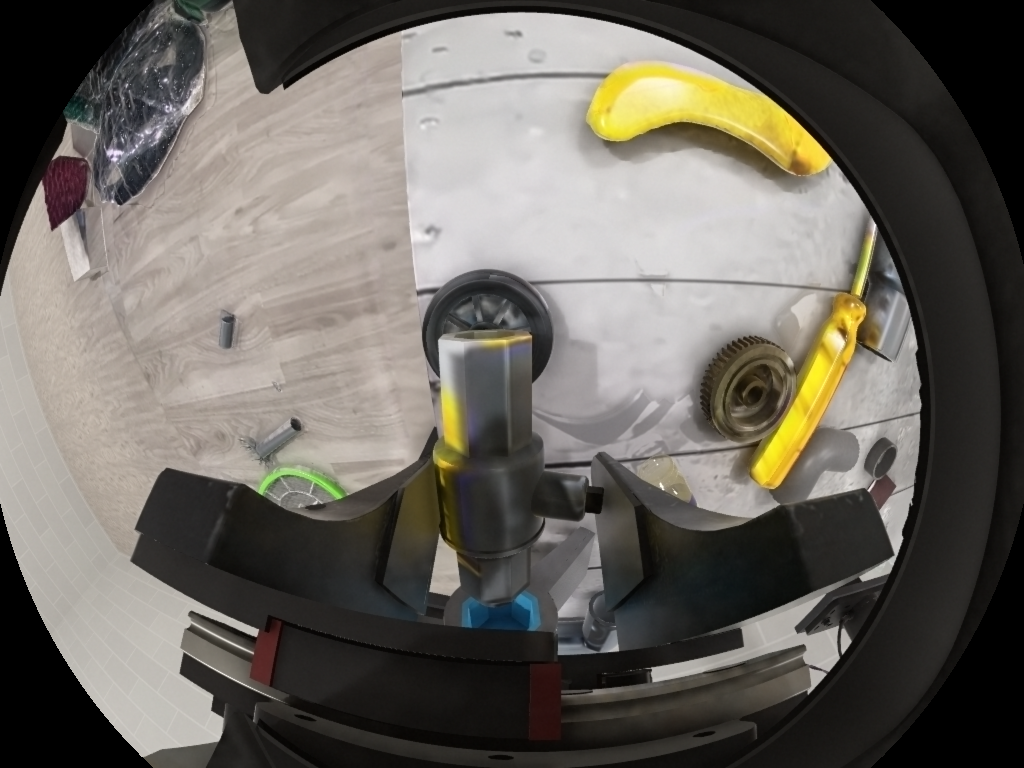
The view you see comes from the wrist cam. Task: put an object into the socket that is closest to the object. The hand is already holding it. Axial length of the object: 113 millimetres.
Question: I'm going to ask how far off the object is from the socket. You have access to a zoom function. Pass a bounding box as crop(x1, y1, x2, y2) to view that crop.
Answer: crop(270, 310, 670, 710)
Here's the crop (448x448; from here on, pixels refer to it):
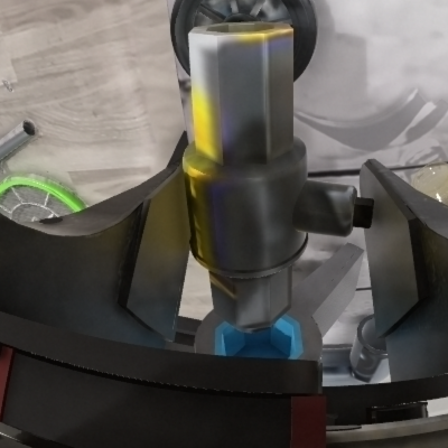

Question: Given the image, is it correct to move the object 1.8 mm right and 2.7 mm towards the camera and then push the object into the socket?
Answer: No. Swing the object's tail end 8.7 deg towards the camera, pivoting on its leading end. Then make that move, and guide it straight in.
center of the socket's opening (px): x=258, y=341
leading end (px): x=253, y=313
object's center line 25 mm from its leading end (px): x=250, y=268
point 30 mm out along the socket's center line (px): x=257, y=301
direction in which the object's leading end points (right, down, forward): [0.01, 0.97, 0.23]
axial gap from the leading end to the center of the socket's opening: 18.0 mm
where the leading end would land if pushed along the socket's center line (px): x=254, y=336
